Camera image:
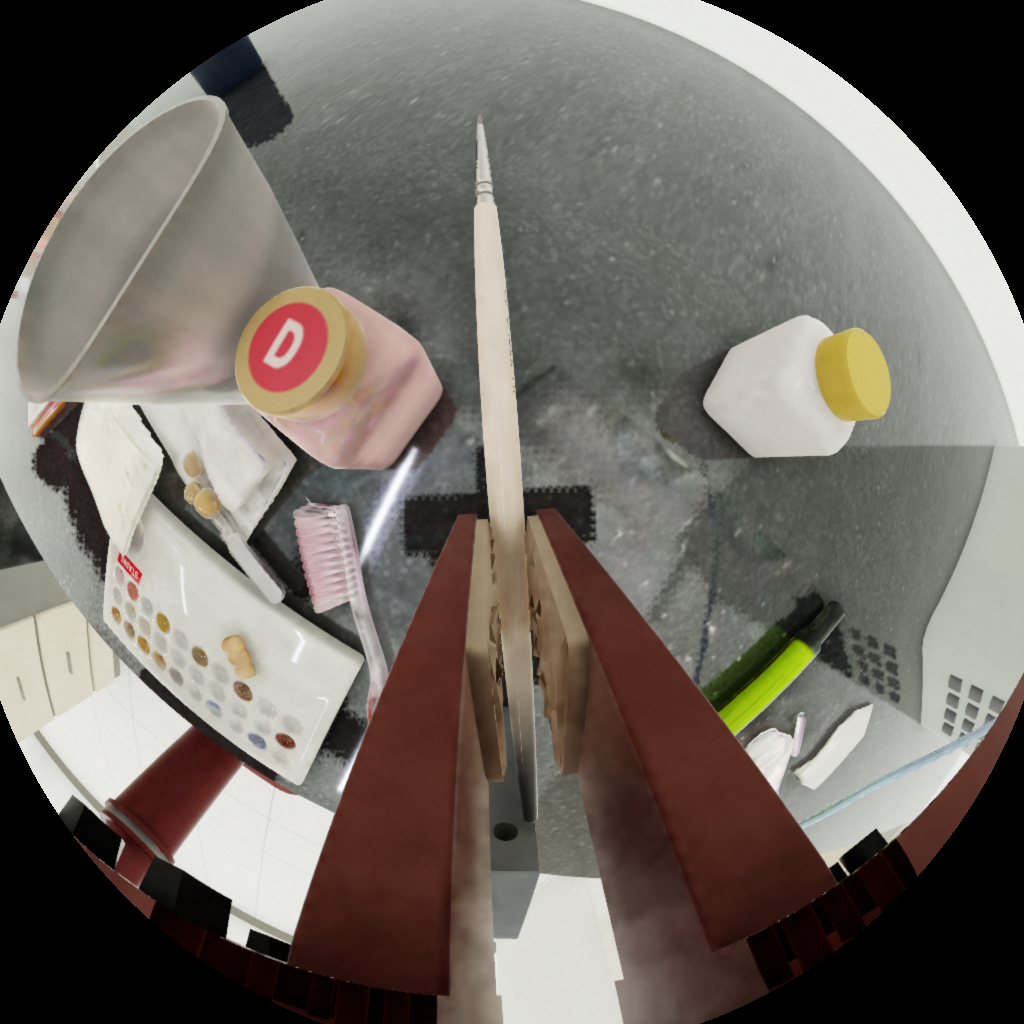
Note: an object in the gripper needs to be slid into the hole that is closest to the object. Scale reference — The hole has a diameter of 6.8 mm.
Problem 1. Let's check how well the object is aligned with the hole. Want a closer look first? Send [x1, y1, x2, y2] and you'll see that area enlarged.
[470, 750, 590, 870]
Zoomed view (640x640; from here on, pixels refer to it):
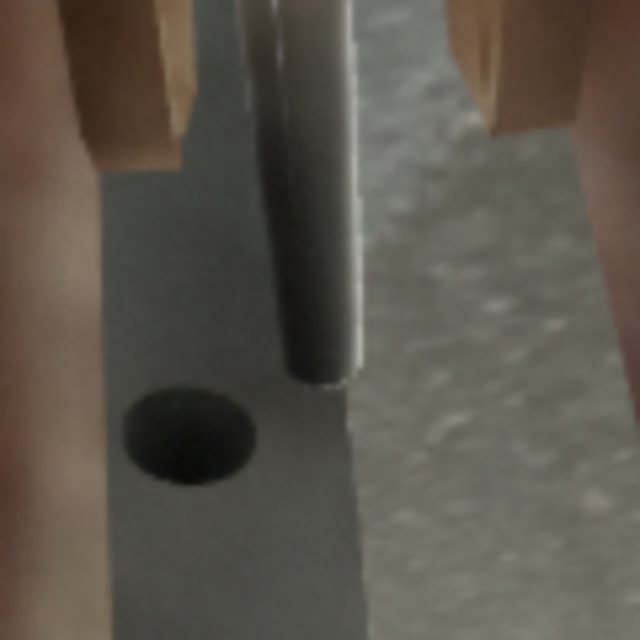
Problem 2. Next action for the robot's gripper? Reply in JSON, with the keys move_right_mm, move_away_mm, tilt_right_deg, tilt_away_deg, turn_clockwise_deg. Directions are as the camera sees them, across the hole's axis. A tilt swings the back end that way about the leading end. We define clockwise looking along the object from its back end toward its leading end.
{"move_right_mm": -6.2, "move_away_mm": -3.9, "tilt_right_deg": 9, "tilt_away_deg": 2, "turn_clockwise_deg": 0}
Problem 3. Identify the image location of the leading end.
[323, 373]
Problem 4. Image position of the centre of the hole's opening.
[188, 435]
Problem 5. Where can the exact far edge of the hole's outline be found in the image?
[198, 387]
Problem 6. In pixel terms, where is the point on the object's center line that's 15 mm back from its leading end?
[309, 196]
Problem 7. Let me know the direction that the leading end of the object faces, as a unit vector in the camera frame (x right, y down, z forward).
[0.07, 0.99, 0.10]
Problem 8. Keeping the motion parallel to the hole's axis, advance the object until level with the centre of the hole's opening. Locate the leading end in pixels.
[318, 397]
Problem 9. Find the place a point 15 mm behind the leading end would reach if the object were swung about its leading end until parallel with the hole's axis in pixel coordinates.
[360, 193]
